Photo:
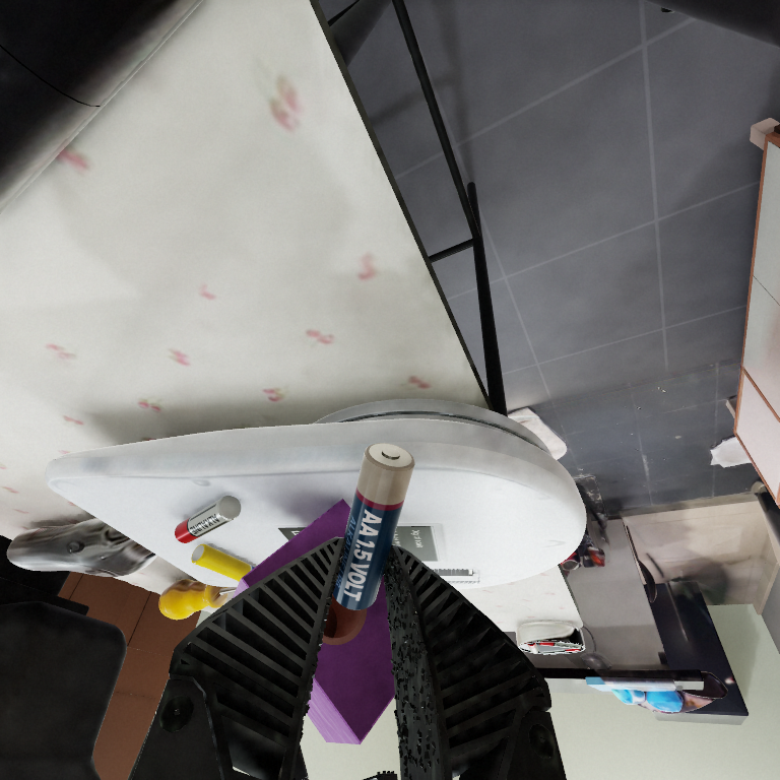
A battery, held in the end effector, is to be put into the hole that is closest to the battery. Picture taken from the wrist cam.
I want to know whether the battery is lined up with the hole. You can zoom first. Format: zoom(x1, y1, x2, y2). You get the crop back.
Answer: zoom(140, 450, 450, 760)
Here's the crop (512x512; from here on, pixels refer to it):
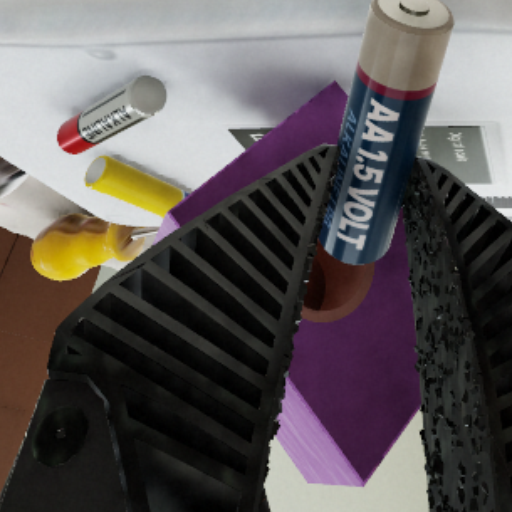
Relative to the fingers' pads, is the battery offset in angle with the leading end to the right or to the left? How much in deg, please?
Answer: left, 1 degree
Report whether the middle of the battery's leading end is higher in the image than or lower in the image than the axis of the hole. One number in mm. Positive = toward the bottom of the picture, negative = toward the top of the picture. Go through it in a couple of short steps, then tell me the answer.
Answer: Leading end at (353, 235), hole at (324, 259)
Gap along the axis ≈ 20.0 mm
Pushed straight in, it lands at (323, 258)
Its miss has a component of 1.0 px toward the top of the picture
Scale that way ≈ 5.34 px/mm
Offset = 1.0 / 5.34 = 0.2 mm
=> -0.2
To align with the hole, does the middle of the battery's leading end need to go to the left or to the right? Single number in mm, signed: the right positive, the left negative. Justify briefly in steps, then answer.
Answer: Leading end at (353, 235), hole at (324, 259)
Gap along the axis ≈ 20.0 mm
Pushed straight in, it lands at (323, 258)
Its miss has a component of 1.0 px to the left
Scale that way ≈ 4.66 px/mm
Offset = 1.0 / 4.66 = 0.2 mm
=> 0.2
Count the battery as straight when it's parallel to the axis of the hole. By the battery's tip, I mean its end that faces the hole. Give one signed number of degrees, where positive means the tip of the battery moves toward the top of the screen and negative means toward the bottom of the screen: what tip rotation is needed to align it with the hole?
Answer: 29
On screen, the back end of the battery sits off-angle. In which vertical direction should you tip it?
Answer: Down
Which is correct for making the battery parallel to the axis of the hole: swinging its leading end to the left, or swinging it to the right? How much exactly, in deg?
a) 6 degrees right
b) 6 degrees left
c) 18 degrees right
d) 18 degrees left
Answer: b
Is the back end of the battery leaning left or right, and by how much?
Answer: Left, 6°
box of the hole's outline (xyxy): [280, 212, 366, 311]
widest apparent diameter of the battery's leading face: 75 px
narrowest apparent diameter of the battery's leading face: 60 px
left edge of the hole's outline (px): (280, 255)
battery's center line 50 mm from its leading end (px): (414, 4)
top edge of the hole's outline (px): (327, 212)
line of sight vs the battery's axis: 44 degrees
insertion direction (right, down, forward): [-0.38, 0.59, 0.71]
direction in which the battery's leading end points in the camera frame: [-0.23, 0.92, 0.33]
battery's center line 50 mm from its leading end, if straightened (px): (471, 145)
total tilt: 30 degrees
